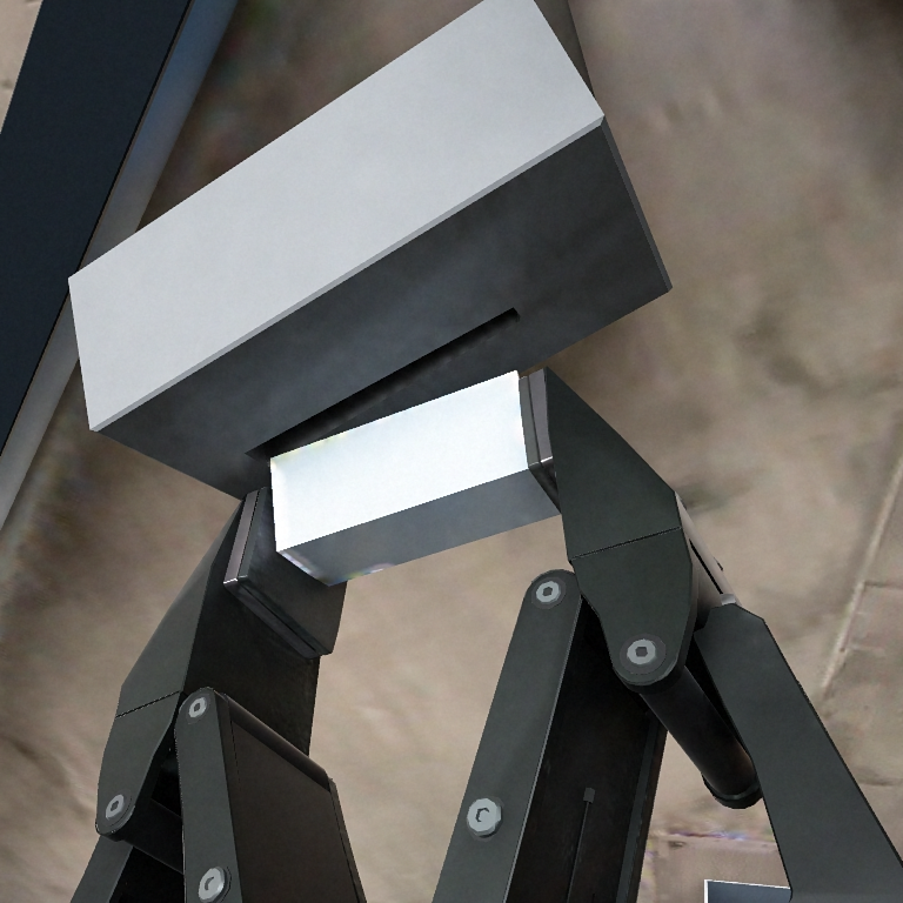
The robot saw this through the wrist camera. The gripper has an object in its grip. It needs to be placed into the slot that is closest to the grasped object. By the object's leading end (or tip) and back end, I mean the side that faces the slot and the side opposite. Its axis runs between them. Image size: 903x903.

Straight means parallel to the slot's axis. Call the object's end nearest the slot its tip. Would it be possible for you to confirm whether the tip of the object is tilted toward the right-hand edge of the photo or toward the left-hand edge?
It is tilted toward the right-hand edge.
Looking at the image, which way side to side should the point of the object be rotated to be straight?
Left
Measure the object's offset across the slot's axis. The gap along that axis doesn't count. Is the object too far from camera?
Yes
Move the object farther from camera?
No
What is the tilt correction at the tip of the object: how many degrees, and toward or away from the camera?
2° toward the camera
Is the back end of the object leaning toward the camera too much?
Yes
